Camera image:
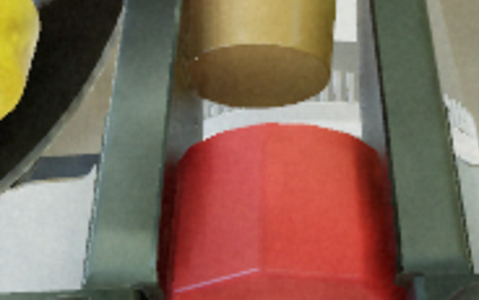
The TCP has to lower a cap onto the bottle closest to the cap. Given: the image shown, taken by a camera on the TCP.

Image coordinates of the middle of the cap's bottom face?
[280, 177]
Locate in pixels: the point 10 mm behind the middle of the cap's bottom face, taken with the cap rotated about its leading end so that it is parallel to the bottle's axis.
[280, 276]
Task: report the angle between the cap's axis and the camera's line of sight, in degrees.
63 deg
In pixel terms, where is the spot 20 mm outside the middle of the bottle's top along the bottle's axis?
[252, 259]
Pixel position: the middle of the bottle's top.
[256, 79]
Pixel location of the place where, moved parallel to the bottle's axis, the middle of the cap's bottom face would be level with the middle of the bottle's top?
[280, 80]
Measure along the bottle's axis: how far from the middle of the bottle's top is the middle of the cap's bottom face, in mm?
11.6 mm
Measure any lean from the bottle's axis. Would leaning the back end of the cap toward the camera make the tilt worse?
Yes
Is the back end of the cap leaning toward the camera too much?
Yes
